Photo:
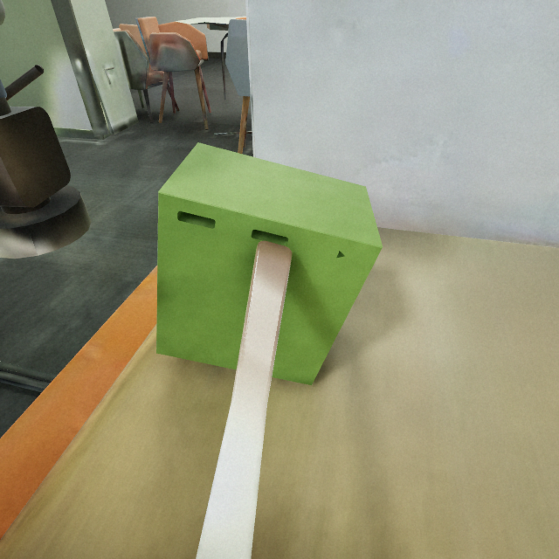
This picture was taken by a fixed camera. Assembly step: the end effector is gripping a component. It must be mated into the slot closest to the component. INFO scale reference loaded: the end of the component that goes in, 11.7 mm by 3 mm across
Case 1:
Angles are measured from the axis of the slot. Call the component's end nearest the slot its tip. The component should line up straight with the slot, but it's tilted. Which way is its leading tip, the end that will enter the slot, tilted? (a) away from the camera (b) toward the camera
a

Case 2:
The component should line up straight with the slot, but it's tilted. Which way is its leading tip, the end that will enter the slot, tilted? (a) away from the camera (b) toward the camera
a

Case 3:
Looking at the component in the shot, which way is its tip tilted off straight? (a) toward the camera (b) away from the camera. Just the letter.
b

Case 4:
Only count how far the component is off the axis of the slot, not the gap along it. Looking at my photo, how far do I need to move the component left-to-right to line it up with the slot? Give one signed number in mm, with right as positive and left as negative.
-2.2 mm

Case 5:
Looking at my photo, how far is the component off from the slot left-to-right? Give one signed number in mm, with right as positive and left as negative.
+2.2 mm

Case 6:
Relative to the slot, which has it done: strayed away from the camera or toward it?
away

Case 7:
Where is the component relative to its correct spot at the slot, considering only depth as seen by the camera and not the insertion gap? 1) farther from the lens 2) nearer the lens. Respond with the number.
1
